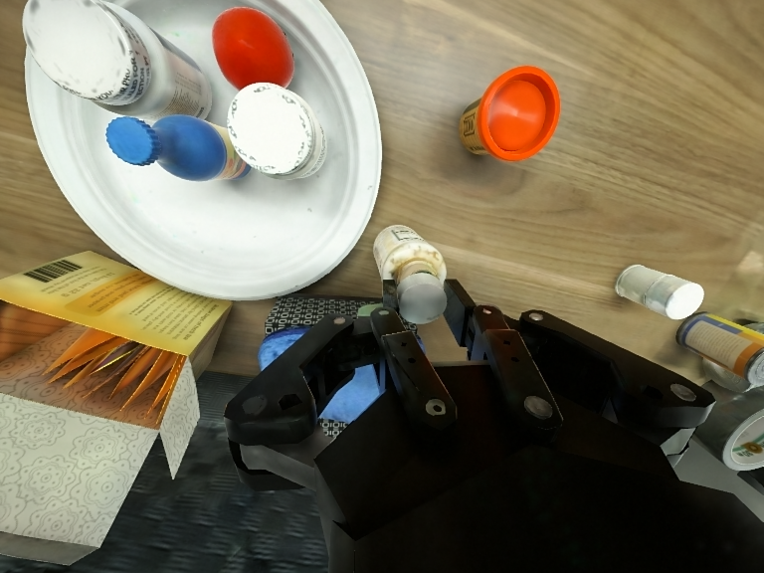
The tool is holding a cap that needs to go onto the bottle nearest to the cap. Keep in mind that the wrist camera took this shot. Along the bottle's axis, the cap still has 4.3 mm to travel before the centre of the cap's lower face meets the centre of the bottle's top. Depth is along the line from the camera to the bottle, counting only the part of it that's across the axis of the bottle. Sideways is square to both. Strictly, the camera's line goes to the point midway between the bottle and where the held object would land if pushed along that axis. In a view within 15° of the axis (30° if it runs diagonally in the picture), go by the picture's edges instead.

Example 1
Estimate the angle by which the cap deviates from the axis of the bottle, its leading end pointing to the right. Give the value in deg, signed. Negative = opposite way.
7
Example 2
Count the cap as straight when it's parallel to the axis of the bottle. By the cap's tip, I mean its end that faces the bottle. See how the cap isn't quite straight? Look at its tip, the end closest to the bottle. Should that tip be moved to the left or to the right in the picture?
Left
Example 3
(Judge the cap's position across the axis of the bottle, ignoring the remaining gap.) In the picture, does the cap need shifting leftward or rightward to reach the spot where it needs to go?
It needs shifting rightward.
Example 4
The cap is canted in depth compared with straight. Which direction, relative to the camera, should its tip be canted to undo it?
Away from the camera
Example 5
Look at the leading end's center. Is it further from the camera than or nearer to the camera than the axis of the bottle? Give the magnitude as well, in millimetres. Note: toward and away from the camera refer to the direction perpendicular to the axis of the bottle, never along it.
further, 1.0 mm
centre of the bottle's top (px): (422, 286)
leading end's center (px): (419, 294)
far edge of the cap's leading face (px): (429, 310)
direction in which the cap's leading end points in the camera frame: [-0.06, -0.50, 0.87]
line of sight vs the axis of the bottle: 26 degrees
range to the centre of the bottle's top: 17.4 cm
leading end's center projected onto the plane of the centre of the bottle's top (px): (417, 291)
